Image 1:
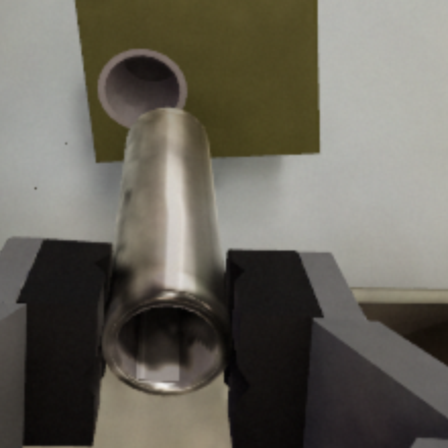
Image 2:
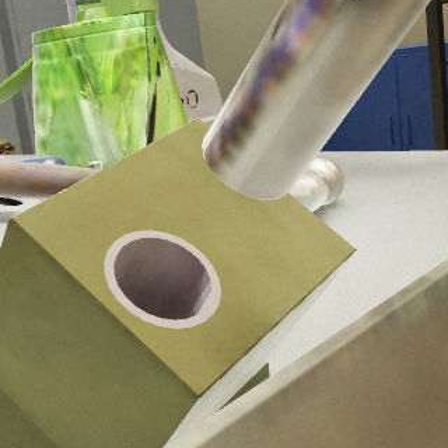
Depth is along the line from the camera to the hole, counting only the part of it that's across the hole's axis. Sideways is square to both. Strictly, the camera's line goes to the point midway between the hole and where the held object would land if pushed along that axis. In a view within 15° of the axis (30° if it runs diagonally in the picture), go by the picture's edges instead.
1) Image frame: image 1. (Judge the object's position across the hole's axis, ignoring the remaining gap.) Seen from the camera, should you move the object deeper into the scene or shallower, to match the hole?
Deeper
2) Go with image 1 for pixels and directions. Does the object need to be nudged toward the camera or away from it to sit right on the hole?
Away from it
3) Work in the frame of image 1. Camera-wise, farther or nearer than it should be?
Nearer
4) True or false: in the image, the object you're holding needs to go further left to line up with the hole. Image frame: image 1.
True
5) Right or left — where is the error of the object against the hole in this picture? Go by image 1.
Right
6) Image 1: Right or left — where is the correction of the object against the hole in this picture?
Left
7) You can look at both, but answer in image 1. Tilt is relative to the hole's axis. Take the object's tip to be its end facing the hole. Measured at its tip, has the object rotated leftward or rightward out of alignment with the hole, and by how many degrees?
Leftward, 4.0°
